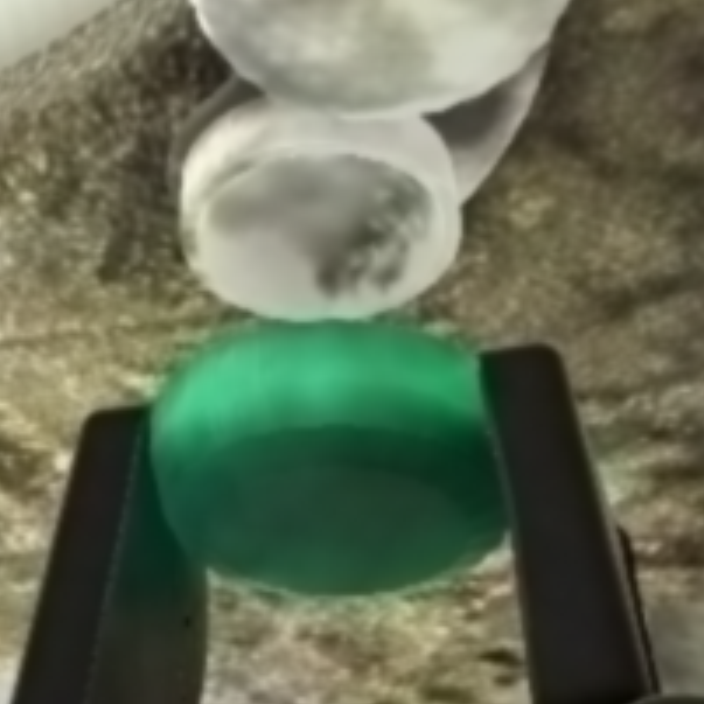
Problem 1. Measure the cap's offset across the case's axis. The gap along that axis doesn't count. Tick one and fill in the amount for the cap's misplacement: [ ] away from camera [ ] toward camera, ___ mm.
Away from camera, 3.7 mm
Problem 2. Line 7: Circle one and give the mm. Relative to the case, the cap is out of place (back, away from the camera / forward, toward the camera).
Back, away from the camera, 3.7 mm
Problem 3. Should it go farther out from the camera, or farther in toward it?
Farther in toward the camera, 3.7 mm.
